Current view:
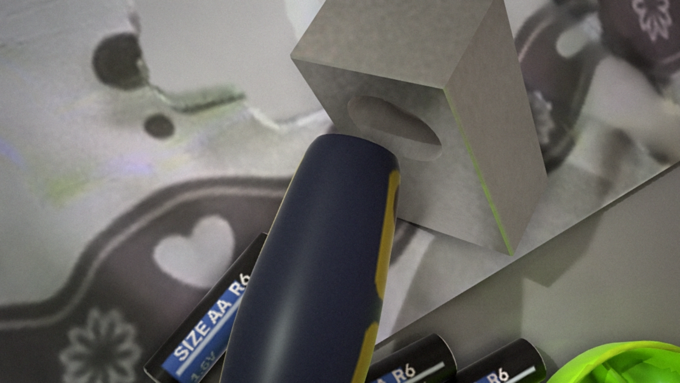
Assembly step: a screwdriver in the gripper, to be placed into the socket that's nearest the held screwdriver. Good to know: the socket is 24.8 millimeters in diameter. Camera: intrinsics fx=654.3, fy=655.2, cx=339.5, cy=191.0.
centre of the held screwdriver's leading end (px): (358, 147)
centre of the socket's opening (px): (393, 129)
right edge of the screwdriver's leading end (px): (399, 160)
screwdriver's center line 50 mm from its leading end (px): (295, 366)
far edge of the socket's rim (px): (382, 147)
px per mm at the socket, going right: 4.3
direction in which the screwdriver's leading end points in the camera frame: [0.27, -0.92, 0.29]
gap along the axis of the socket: 9 mm
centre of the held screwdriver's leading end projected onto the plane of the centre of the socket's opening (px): (376, 116)
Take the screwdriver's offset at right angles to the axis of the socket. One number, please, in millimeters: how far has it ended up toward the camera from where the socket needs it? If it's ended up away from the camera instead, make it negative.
+2 mm
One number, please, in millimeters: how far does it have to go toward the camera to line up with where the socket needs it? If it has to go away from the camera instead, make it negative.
-2 mm
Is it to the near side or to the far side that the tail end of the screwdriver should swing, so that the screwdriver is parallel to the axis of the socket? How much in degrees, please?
0 deg
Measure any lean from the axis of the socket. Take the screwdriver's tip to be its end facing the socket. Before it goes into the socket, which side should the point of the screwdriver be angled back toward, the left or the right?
It should be angled back toward the right.
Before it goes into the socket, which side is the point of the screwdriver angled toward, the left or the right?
It's angled toward the left.
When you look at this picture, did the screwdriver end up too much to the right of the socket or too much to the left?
left
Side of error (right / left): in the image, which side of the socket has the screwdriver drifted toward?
Left
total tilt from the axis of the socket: 14 deg
